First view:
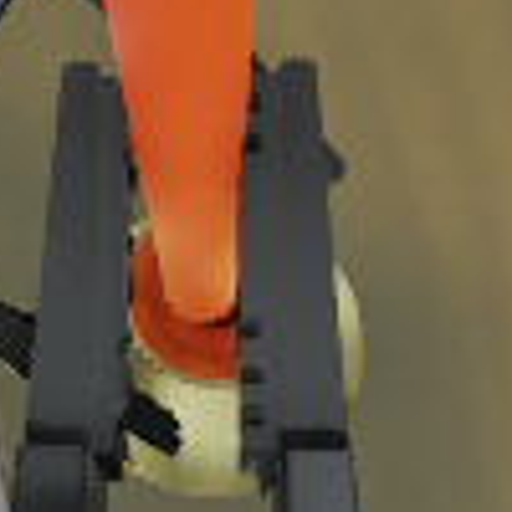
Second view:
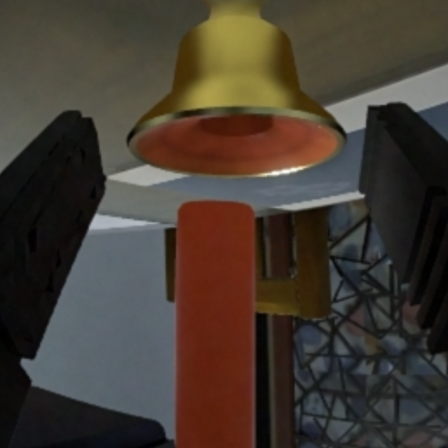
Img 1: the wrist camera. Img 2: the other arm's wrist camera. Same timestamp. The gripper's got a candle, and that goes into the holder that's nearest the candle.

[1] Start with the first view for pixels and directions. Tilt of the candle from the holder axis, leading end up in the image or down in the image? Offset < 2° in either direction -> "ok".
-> ok

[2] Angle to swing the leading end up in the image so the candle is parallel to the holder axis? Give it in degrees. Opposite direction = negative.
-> -1

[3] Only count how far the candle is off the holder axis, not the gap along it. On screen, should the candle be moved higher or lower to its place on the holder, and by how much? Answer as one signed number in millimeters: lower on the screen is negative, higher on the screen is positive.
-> +1.9 mm

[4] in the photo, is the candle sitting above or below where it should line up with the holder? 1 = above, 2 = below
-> 2
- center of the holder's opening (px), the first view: (218, 287)
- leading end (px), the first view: (200, 288)
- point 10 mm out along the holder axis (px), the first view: (219, 275)
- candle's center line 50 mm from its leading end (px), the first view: (195, 220)
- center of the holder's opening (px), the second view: (237, 153)
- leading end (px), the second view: (216, 206)
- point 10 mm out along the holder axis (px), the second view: (238, 215)
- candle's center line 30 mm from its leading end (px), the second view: (214, 402)
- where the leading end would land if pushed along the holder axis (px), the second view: (216, 150)
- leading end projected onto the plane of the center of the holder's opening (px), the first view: (200, 298)

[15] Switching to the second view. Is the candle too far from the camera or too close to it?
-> Too close to the camera, by 1.6 mm.
